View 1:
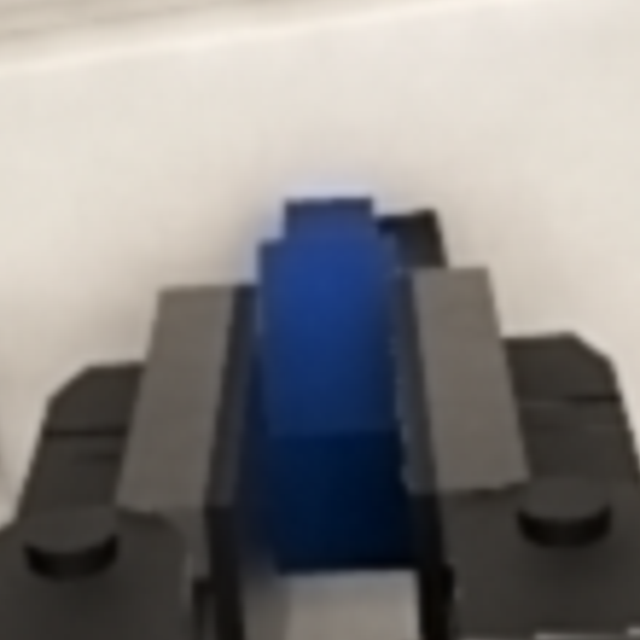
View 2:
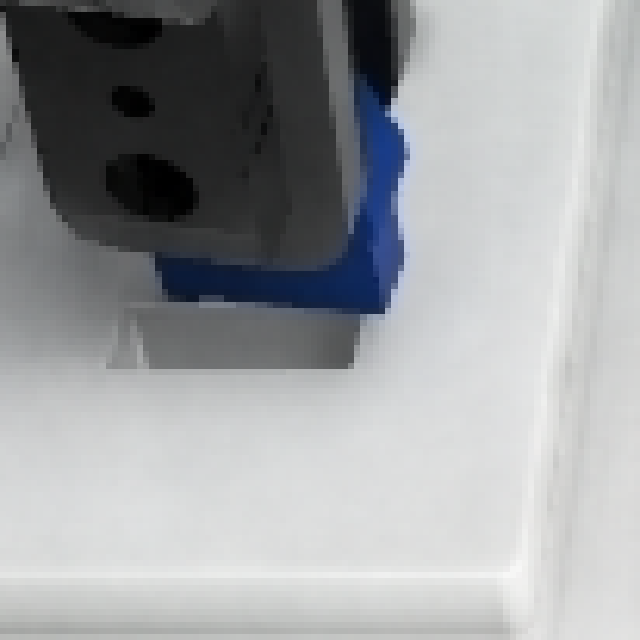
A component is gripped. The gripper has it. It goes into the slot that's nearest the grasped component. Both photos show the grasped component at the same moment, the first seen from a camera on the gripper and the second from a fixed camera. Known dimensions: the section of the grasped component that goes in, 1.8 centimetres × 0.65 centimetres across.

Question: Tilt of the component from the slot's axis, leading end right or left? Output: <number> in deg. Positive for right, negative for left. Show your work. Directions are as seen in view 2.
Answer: Leading end at [285, 275]
10 mm back along its center line: [260, 184]
If it were straight, that would be at [261, 178]
The difference has a component of 1.9 px left
At about 13.3 px/mm, that's 1.9 / 13.3 = 0.1 mm
Its back end leans asin(0.1 / 10) = 1° that way, so its leading end points right
Answer: 1
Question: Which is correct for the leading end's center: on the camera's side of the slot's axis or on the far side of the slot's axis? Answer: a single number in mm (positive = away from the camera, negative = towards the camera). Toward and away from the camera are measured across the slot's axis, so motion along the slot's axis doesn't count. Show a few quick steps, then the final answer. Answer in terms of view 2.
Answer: View 2: leading end at [285, 275], slot at [235, 335]
View 1: leading end at [336, 316], slot at [409, 341]
Let g be the gap along the axis, d the offset away from view 2's camera, and s the offset to the right in view 2
s ≈ 4.9 mm
In view 2 it looks 3.6 mm out along the axis: 0.74 g + 0.67 d - 0.01 s = 3.6
In view 1 it looks -5.4 mm across the axis (right is positive): -0.83 d - 0.55 s = -5.4
Solving: g = 2.0 mm, d = 3.3 mm
Answer: 3.3
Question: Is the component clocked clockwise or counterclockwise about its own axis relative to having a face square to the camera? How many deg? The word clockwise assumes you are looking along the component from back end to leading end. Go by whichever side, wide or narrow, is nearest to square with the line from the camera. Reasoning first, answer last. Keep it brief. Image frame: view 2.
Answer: Across its leading end, its midline runs from [176, 265] to [395, 284]
Square to the camera, that would run from [173, 303] to [396, 246]
So it's rolled about 26° clockwise
Answer: Clockwise, 26 degrees
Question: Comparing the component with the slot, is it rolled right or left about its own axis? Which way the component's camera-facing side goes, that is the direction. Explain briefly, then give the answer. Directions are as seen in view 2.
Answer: Across its leading end, its midline runs from [176, 265] to [395, 284]
Matched to the slot, that would run from [173, 276] to [398, 274]
So it's rolled about 7° left
Answer: Left
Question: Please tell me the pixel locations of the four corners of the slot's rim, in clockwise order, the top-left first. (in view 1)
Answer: [333, 223], [436, 210], [484, 457], [382, 469]
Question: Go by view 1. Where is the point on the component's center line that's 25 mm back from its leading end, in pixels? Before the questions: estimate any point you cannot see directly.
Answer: [338, 495]
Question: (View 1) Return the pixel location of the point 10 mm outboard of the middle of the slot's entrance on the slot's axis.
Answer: [404, 410]
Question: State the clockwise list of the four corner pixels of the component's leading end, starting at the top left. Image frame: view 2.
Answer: [188, 236], [406, 254], [385, 315], [164, 295]
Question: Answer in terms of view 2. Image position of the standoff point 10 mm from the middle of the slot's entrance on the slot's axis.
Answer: [209, 240]
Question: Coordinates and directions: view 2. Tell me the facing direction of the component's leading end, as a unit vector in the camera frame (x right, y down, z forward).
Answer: [0.10, 0.60, 0.80]
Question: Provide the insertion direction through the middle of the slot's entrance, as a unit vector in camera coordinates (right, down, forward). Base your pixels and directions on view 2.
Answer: [0.10, 0.65, 0.75]
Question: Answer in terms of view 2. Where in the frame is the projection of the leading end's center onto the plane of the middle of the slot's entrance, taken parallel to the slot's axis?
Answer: [289, 293]
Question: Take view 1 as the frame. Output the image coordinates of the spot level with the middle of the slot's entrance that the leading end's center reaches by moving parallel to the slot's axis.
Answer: [337, 303]
